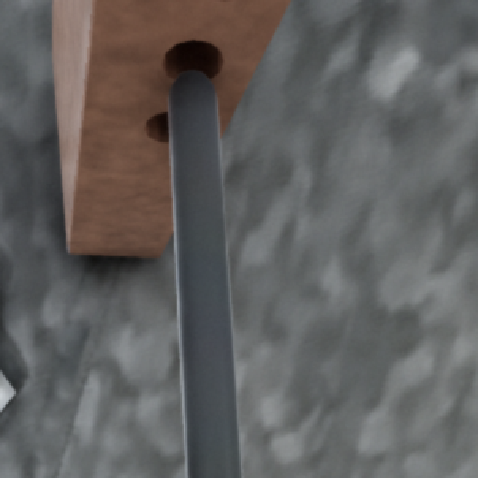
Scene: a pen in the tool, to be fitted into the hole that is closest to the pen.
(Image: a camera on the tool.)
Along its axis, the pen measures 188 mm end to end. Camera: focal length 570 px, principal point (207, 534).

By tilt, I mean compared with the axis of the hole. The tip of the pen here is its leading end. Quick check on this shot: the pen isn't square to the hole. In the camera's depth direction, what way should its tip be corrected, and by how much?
Toward the camera, 16°

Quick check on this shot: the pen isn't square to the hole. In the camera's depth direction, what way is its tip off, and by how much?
Away from the camera, 16°

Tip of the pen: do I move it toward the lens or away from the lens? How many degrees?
Toward the lens, 16°

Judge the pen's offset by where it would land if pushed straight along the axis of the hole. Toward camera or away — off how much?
2.9 mm away from the camera.

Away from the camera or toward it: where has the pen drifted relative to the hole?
Away from it
